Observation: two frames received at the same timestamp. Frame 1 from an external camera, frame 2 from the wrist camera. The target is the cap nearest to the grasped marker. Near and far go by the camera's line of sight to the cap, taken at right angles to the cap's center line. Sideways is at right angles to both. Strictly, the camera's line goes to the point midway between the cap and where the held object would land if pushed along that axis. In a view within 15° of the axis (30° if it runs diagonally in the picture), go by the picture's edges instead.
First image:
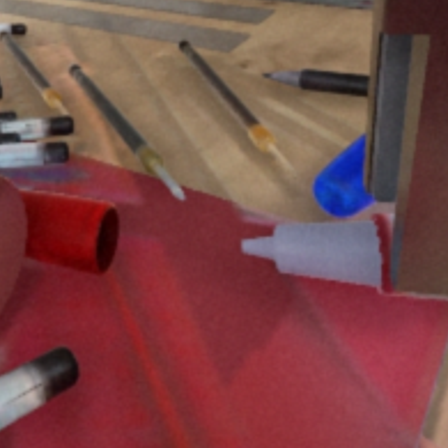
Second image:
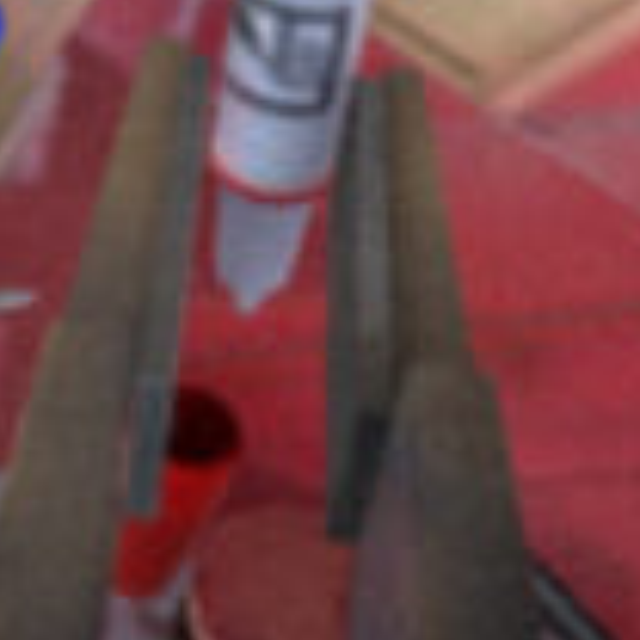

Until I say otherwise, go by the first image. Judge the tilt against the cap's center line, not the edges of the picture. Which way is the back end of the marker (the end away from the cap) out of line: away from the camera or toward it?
Away from the camera

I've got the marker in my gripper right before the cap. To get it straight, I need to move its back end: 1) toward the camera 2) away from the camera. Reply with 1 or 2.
1

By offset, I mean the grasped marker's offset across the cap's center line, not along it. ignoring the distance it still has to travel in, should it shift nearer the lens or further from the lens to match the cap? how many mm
further from the lens, 3.3 mm

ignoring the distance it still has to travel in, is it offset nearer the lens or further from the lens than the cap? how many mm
nearer the lens, 3.3 mm

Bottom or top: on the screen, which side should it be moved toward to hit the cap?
bottom

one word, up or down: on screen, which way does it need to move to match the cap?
down

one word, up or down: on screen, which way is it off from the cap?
up

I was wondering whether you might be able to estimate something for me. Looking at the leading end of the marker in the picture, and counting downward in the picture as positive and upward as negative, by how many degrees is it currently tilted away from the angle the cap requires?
+8°

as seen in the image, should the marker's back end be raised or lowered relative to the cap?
it should be lowered.

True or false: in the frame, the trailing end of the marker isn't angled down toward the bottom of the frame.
True
